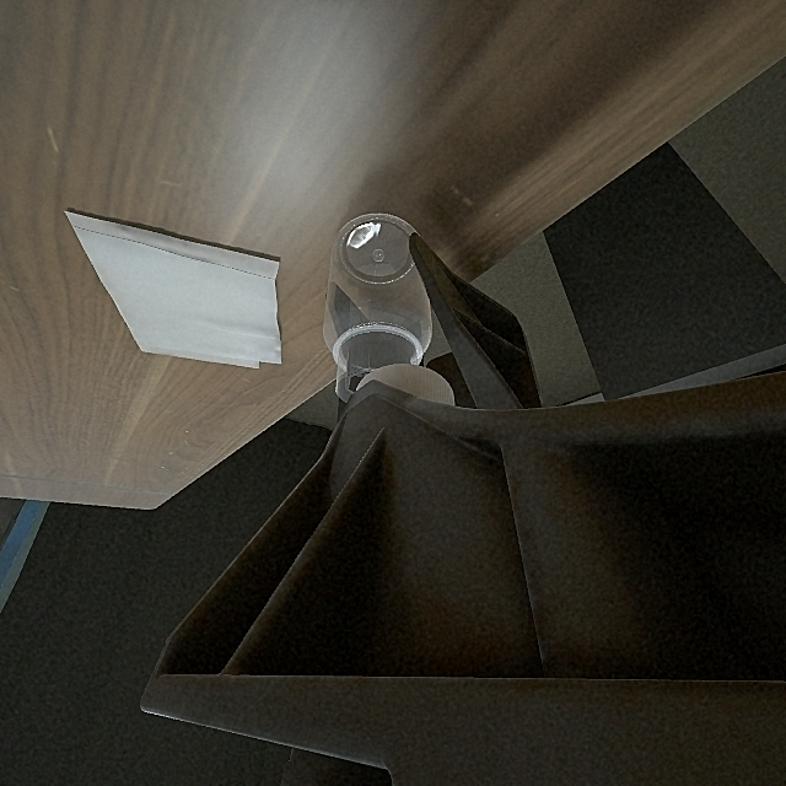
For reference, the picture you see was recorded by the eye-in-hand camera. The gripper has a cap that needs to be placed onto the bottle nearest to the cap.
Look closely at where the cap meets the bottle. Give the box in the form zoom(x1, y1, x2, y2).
zoom(330, 310, 530, 510)
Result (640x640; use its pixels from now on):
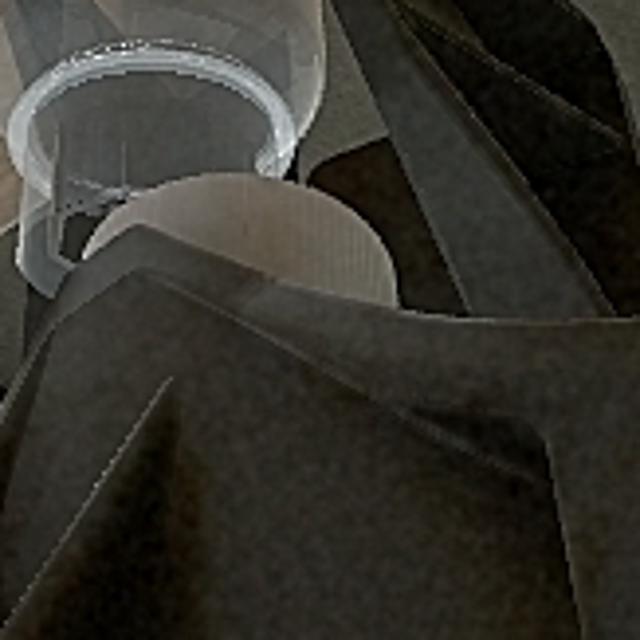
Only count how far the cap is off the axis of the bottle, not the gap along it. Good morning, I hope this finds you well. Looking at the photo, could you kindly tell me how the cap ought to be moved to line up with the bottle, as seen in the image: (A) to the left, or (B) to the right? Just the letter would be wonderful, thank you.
A
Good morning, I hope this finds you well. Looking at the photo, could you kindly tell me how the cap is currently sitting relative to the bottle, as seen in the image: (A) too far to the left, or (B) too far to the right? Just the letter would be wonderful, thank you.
B
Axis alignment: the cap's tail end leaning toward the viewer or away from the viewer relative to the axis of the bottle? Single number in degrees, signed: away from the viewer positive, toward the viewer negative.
-16
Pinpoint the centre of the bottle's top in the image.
(151, 244)
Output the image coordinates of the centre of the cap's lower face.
(236, 293)
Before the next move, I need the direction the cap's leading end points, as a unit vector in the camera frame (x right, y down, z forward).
[0.06, -0.70, 0.71]
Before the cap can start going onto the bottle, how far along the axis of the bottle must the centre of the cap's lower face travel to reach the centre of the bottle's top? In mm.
7 mm
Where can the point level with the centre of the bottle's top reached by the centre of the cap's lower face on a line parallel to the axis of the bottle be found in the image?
(234, 241)
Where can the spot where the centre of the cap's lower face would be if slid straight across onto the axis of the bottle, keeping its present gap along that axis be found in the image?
(150, 296)
